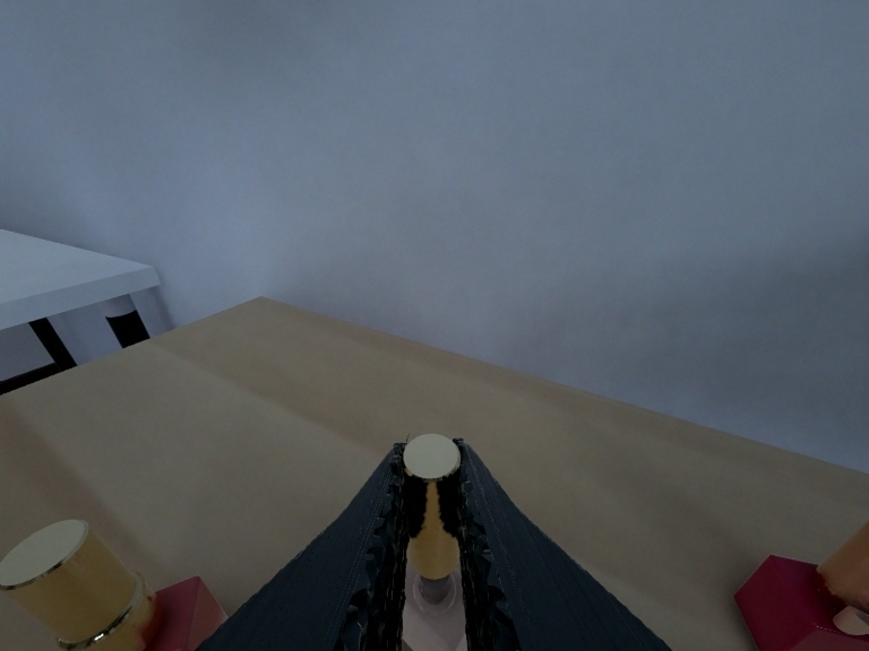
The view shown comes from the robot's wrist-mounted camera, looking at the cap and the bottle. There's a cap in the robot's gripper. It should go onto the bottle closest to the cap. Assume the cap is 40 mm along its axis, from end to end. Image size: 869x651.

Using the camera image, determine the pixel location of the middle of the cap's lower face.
[434, 547]

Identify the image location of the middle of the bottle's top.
[434, 571]

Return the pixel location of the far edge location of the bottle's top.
[434, 554]

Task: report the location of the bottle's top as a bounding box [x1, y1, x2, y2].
[418, 554, 450, 590]

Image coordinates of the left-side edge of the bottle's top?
[418, 572]

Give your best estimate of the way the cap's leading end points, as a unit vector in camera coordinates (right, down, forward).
[0.02, 0.89, 0.46]

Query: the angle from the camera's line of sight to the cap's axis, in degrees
28 deg

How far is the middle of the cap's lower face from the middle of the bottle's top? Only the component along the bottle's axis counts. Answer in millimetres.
18.2 mm

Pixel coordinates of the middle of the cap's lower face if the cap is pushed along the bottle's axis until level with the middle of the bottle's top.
[434, 578]

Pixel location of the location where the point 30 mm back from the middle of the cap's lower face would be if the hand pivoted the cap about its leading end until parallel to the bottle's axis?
[433, 481]

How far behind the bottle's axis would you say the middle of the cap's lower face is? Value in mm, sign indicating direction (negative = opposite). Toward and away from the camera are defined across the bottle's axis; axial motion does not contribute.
-2.0

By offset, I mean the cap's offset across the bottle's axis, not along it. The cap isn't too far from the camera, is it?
No, it isn't.

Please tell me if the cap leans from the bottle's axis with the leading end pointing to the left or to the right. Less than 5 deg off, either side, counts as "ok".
ok

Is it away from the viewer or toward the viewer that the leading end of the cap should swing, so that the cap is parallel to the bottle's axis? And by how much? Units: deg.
0 deg

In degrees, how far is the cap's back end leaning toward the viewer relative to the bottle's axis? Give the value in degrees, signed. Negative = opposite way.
0
